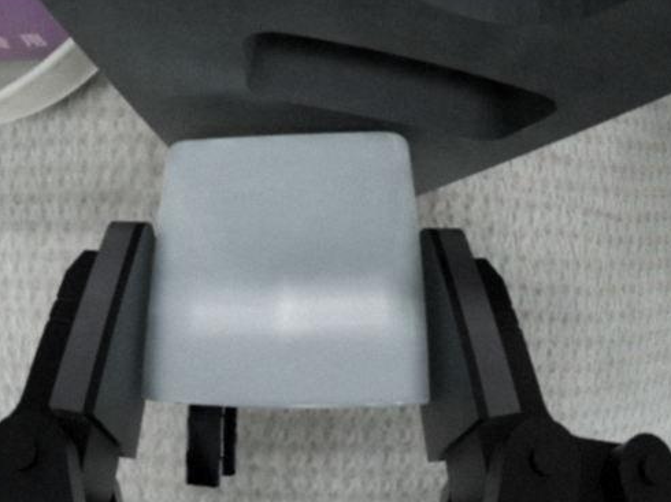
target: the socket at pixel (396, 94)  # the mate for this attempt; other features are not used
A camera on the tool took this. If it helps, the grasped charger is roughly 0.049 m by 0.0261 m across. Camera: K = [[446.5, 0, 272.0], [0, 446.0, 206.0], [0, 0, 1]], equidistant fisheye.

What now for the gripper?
Tilt the grasped charger's back end 10° left and 17° away from the camera, pivoting on its leading end. Twist it 10° clockwise, as seen from its back end. Shift the grasped charger 17.8 mm right and 25.7 mm toward the camera. Then guide it straight in.

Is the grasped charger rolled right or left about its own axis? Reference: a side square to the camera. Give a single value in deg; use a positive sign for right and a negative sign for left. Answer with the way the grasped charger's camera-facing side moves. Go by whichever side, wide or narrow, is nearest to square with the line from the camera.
-5

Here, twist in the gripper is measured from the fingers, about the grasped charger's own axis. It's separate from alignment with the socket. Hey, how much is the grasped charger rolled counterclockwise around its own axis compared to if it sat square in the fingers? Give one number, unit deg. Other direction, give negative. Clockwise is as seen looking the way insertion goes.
7
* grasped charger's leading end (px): (289, 166)
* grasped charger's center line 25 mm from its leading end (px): (287, 280)
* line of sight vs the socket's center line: 68°
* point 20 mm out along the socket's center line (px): (382, 215)
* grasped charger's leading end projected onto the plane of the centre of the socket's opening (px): (295, 125)
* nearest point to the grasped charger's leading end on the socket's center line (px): (390, 149)
